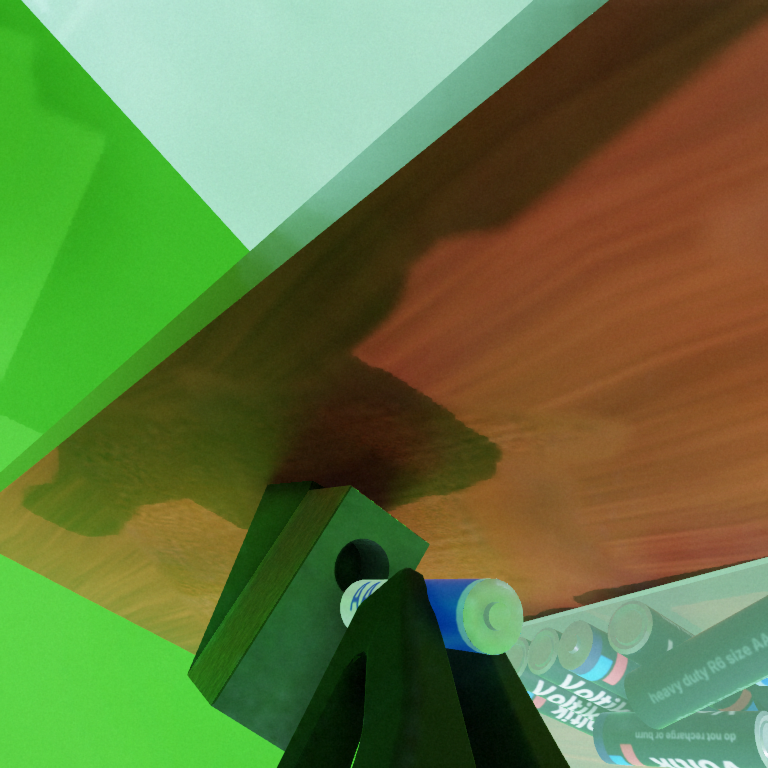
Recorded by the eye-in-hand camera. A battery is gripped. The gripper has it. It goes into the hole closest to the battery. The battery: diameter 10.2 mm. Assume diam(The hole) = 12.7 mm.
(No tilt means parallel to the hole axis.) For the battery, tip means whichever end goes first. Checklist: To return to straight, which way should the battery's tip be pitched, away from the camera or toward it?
The tip should be pitched 2° away from the camera.
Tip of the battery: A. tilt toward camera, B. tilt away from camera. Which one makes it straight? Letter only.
B
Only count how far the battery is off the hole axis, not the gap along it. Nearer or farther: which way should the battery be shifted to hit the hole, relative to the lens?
Farther
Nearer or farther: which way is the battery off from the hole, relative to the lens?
Nearer
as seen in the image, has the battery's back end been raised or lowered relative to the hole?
it's been raised.
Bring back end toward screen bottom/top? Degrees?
Toward screen bottom, 5°
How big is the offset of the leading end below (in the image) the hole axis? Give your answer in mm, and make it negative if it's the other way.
7
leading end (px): [363, 607]
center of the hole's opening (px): [362, 568]
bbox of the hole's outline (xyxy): [334, 538, 389, 599]
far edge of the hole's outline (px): [388, 575]
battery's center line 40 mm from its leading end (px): [478, 615]
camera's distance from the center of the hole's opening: 16.0 cm
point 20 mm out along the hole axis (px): [401, 575]
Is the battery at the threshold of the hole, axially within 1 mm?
no
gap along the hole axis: 14 mm
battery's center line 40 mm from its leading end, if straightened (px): [467, 638]
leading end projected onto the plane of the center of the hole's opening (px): [339, 600]
